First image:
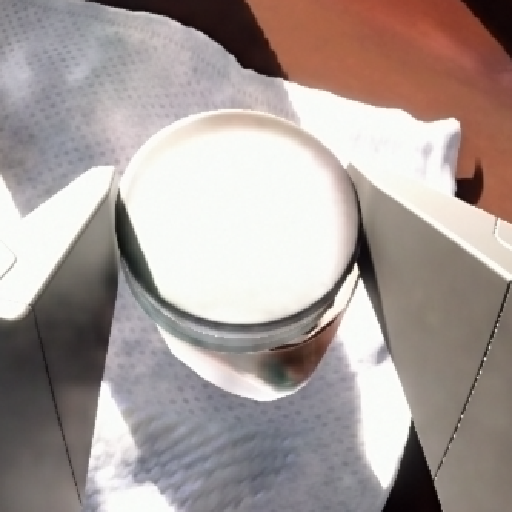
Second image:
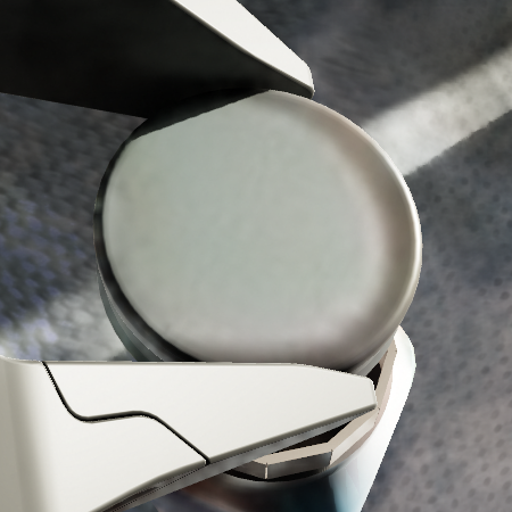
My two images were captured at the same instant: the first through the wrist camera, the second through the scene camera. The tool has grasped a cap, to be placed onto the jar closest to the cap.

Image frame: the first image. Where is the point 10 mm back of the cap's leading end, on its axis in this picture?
[239, 216]
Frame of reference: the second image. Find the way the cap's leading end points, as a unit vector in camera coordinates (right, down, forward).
[-0.27, 0.25, 0.93]
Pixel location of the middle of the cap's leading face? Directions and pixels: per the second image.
[257, 269]
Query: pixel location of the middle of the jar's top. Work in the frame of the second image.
[273, 343]
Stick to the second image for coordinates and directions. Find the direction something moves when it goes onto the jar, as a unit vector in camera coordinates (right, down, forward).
[-0.19, 0.27, 0.94]
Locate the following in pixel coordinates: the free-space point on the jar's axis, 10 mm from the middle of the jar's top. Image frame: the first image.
[278, 231]
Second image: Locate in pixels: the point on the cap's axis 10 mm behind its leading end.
[263, 238]
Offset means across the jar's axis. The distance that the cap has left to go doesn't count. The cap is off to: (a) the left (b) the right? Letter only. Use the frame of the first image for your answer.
a
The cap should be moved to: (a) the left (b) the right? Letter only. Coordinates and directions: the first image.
b
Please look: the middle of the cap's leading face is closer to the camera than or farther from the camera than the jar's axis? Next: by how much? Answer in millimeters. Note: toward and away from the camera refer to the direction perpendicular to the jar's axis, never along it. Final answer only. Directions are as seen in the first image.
Closer, 3.4 mm
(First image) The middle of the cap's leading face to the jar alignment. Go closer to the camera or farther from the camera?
Farther
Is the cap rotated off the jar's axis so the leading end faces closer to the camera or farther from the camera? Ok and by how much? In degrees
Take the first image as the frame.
Closer, 5 degrees
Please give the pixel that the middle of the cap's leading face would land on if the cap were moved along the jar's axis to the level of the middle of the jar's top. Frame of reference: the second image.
[257, 293]
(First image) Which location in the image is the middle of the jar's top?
[272, 249]
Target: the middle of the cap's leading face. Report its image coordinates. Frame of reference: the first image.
[234, 241]
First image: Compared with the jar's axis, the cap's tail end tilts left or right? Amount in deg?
0 degrees
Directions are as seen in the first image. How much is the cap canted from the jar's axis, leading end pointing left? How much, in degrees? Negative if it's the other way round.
0
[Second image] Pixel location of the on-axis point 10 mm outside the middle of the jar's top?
[273, 317]
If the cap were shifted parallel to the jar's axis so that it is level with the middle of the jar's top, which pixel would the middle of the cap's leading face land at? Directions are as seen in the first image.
[232, 256]
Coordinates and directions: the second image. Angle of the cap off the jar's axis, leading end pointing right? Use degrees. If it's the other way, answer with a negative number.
-5
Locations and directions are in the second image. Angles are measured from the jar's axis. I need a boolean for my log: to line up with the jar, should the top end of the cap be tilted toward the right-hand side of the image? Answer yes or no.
no
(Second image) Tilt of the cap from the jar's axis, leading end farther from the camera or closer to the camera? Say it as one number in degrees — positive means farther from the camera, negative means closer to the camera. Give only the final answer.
1
